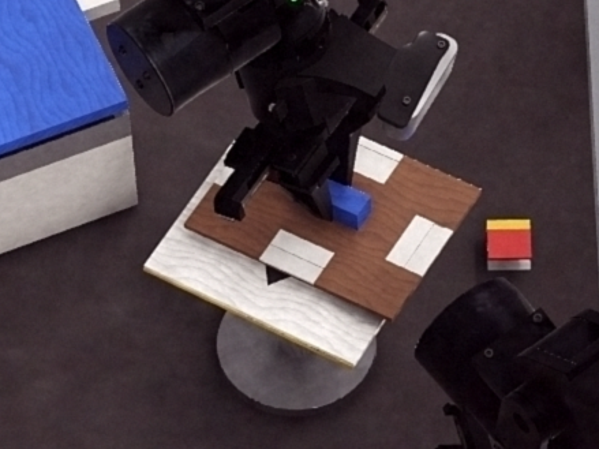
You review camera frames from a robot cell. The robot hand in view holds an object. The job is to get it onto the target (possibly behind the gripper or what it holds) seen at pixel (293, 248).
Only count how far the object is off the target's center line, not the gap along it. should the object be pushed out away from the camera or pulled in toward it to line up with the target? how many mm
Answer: pulled in toward the camera, 23 mm
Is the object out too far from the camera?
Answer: Yes
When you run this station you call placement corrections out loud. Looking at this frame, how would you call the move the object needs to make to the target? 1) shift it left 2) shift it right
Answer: 1
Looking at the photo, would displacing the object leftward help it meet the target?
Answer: Yes
